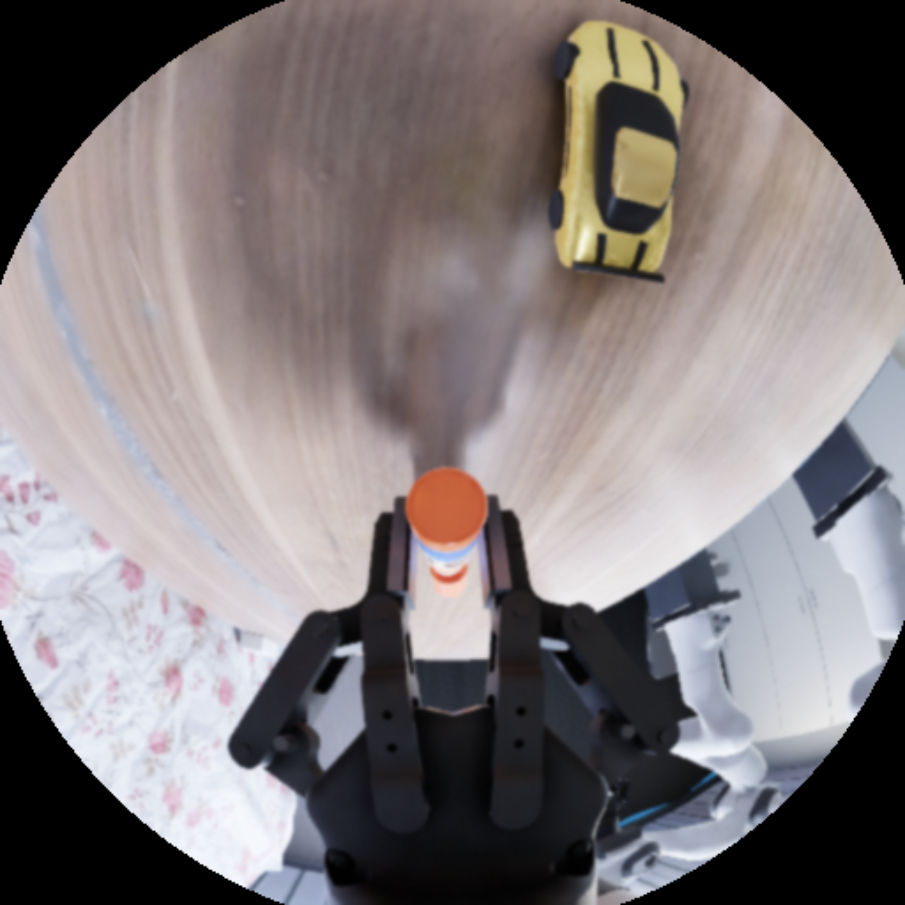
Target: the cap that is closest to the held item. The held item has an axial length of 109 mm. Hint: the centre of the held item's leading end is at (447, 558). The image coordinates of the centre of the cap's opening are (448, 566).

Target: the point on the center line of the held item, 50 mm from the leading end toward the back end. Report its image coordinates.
(447, 543)
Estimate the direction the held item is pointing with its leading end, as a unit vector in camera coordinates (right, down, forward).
[-0.01, 0.45, 0.90]
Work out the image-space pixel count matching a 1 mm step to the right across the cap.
1.5
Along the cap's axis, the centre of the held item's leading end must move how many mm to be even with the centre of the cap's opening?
Unclear at this size: roughly 14 to 38 mm. A closer look would settle it.
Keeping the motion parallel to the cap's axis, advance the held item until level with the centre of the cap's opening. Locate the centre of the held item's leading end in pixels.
(448, 571)
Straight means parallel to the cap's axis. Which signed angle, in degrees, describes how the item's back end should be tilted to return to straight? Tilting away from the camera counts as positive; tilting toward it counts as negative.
+14.3°
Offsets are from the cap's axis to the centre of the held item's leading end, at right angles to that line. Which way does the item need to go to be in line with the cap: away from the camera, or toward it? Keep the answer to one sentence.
It needs to go away from the camera.
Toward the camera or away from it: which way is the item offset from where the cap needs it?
Toward
